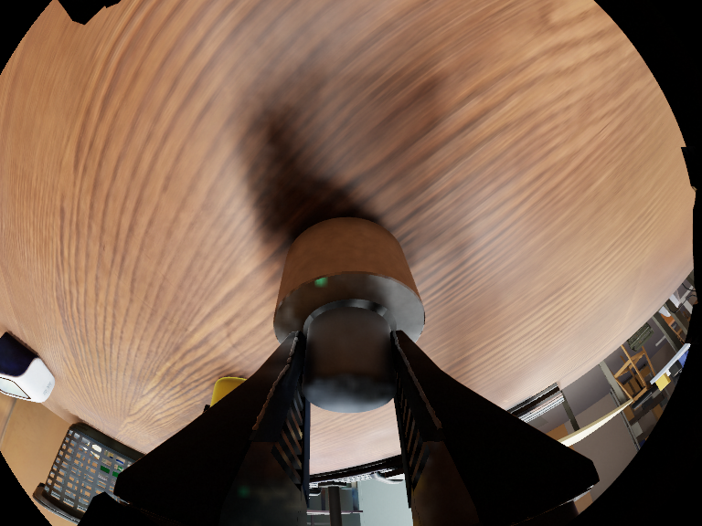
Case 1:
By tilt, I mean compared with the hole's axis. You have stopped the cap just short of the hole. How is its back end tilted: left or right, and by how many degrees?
Left, 3°
